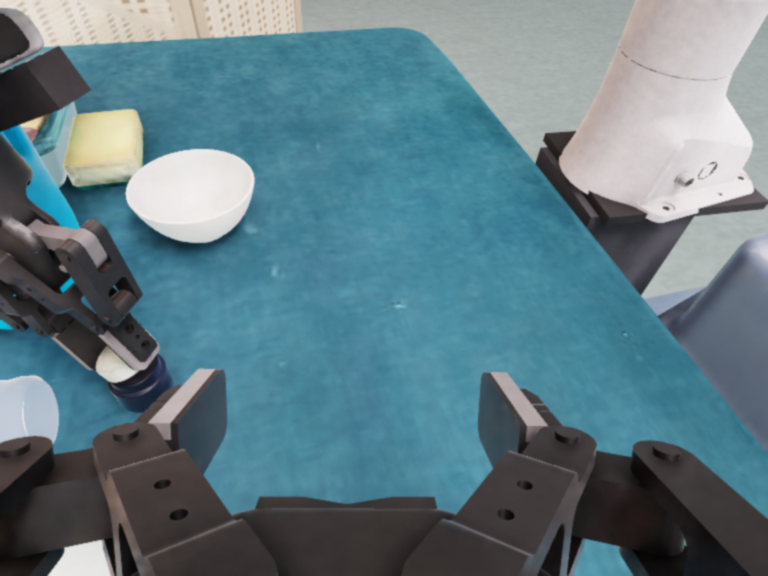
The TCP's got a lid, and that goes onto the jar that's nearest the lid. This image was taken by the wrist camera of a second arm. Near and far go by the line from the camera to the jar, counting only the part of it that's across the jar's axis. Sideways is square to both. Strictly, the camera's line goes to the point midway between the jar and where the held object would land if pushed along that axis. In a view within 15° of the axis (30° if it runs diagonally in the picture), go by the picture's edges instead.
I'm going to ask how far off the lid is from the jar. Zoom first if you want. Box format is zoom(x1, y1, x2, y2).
zoom(90, 300, 210, 420)
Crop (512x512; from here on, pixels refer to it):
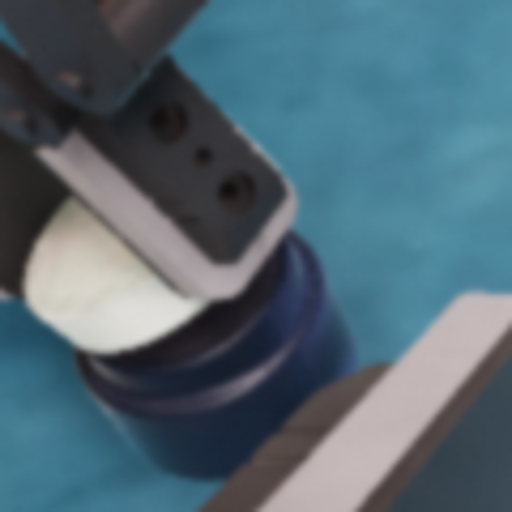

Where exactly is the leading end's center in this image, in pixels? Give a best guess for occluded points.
(177, 250)

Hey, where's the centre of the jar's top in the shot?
(179, 278)

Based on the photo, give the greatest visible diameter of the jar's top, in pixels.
231 px

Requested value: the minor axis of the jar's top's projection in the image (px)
158 px

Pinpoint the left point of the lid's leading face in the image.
(71, 337)

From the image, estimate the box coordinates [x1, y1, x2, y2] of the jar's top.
[67, 194, 289, 369]

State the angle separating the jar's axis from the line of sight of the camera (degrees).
40 deg

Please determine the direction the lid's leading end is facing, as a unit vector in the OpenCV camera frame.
[0.36, 0.68, 0.64]

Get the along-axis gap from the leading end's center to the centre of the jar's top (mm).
9.8 mm

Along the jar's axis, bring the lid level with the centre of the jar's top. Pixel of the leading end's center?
(197, 282)

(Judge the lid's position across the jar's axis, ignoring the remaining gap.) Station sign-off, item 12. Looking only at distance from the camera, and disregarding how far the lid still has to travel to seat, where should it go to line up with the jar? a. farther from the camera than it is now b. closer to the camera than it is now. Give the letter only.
a

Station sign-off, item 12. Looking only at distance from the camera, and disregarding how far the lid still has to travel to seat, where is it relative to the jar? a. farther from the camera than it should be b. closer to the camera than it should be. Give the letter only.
b

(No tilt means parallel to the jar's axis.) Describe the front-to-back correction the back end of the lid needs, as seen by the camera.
Leaning toward the camera

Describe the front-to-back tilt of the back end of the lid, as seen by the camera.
Leaning away from the camera

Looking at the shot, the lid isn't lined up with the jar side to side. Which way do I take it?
Left

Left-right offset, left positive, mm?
-1.9 mm

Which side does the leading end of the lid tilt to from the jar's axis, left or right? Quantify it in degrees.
Right, 15 deg

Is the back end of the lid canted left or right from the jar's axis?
Left
